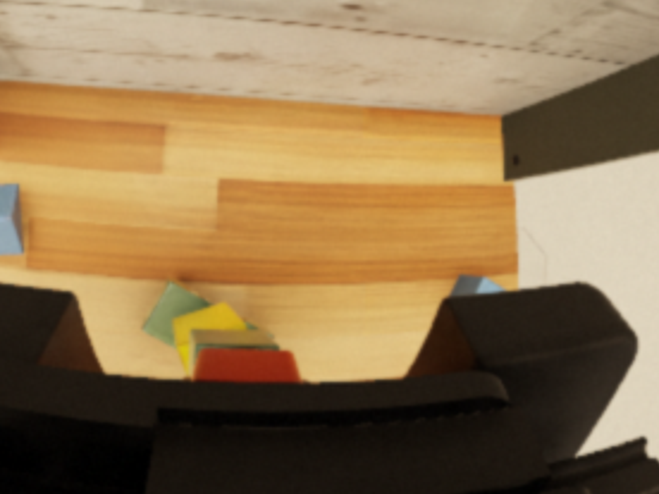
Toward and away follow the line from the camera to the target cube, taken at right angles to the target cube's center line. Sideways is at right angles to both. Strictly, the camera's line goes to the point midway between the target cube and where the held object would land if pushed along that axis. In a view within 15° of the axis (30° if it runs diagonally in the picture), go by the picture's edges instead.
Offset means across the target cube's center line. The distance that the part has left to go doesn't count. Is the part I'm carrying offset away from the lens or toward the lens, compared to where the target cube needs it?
It's offset toward the lens.
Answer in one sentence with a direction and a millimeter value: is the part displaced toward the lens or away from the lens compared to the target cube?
It is displaced 2.8 mm toward the lens.
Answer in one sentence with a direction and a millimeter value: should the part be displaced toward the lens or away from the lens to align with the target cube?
It should be displaced 2.8 mm away from the lens.
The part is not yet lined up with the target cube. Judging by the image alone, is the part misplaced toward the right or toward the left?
Toward the right
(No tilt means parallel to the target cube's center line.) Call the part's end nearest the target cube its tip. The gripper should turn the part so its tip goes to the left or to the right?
So the tip goes to the left.
